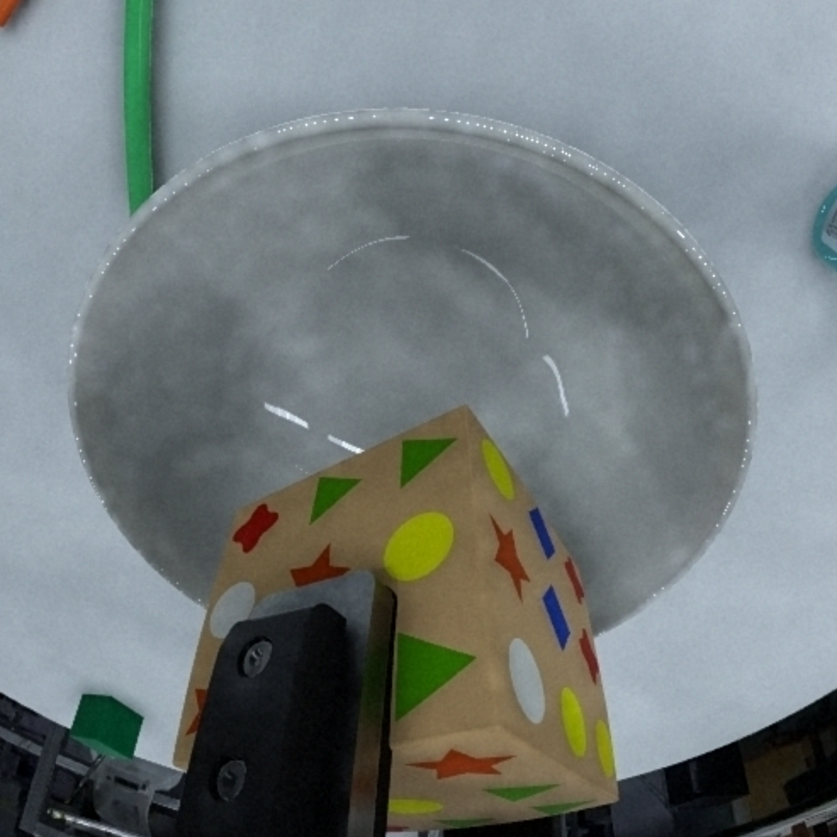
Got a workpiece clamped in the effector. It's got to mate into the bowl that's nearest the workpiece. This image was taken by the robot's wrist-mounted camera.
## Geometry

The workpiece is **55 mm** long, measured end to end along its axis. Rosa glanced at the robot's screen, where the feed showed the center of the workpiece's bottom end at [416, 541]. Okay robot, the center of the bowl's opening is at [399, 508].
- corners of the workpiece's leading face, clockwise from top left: [237, 505], [469, 398], [579, 565], [383, 628]
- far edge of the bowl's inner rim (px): [391, 665]
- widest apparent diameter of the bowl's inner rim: 668 px
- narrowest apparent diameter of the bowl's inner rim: 529 px
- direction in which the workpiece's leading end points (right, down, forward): [-0.03, -0.61, 0.79]
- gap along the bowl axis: 4.4 mm
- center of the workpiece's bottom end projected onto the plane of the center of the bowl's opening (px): [417, 525]
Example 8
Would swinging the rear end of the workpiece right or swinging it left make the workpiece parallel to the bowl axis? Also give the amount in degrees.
left, 1°
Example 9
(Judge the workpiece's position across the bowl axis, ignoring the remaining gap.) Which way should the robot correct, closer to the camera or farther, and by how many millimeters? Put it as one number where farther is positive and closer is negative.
-5.1 mm
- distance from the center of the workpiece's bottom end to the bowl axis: 6.5 mm
